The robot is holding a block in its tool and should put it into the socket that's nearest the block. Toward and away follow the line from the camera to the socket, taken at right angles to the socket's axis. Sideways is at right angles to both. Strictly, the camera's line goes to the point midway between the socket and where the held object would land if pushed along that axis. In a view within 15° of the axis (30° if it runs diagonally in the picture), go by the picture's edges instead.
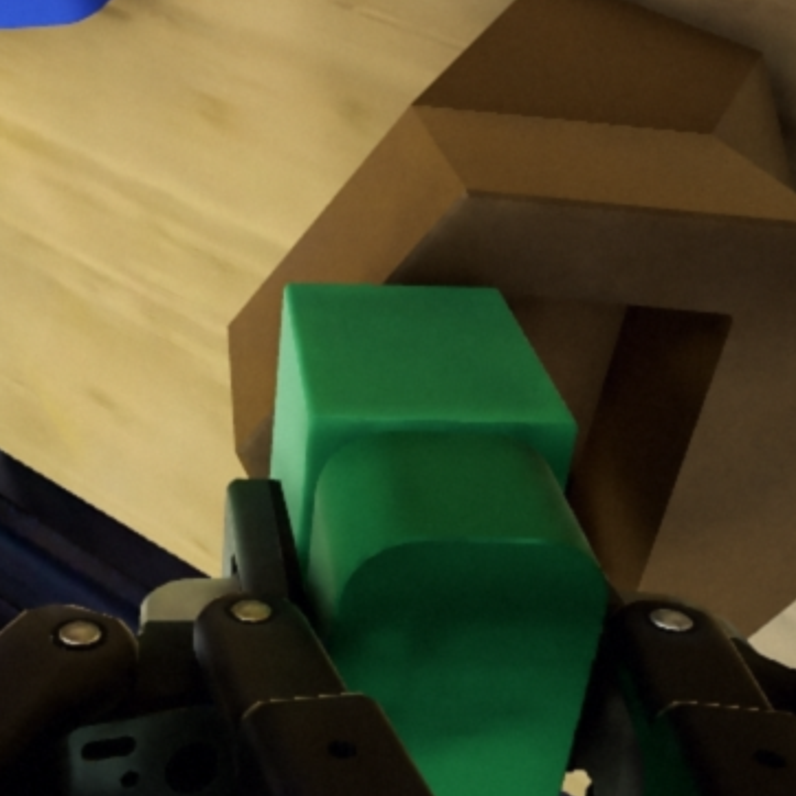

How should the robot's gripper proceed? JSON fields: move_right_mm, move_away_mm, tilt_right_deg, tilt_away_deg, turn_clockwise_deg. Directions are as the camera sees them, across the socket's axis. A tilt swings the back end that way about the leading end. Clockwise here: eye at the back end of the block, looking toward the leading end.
{"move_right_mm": 28.2, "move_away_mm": 17.9, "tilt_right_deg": 0, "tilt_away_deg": -1, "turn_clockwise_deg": 4}
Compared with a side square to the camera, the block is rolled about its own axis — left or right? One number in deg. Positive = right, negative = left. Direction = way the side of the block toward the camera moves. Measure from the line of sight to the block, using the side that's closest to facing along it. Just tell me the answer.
18
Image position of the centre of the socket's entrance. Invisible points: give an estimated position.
(571, 485)
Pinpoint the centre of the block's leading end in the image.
(370, 467)
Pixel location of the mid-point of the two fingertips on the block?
(383, 548)
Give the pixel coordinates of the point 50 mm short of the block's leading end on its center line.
(430, 702)
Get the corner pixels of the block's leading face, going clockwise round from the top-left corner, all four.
(284, 281), (500, 287), (442, 625), (259, 619)
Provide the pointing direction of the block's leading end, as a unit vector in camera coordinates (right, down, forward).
[0.02, -0.45, 0.89]
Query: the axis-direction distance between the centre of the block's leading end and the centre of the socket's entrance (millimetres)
2.8 mm
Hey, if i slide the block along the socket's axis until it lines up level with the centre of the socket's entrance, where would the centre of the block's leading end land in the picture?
(367, 457)
